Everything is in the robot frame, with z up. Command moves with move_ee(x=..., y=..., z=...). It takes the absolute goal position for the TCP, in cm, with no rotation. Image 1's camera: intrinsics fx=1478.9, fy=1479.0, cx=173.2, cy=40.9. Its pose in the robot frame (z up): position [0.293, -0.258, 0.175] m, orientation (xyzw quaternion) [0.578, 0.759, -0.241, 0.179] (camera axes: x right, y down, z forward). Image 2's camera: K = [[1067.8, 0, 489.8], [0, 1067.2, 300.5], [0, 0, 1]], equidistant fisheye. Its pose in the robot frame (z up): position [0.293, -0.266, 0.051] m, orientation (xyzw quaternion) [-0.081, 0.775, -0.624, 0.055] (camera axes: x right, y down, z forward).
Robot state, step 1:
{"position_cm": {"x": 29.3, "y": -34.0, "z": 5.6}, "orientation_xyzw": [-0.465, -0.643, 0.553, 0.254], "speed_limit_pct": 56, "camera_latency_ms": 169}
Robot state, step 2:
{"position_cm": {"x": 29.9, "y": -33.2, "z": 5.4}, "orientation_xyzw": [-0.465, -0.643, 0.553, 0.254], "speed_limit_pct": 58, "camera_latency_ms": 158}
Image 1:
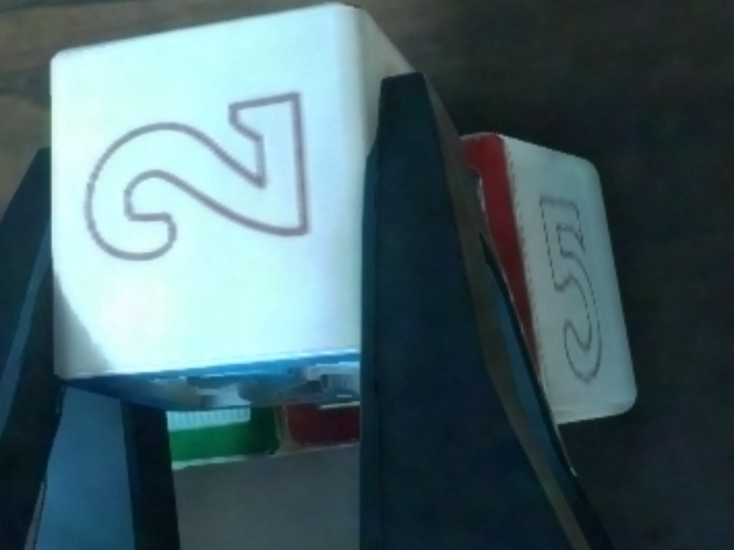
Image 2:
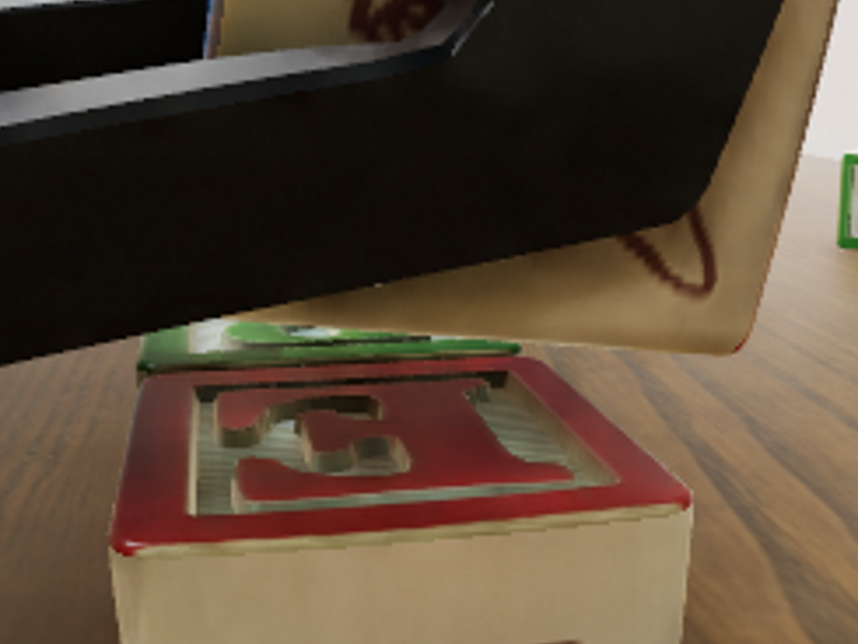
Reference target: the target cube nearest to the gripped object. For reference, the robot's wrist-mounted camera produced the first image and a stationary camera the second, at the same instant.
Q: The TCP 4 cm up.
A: move_ee(x=29.9, y=-33.2, z=9.4)

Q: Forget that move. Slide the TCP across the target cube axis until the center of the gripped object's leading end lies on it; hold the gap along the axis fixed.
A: move_ee(x=30.1, y=-32.6, z=5.4)
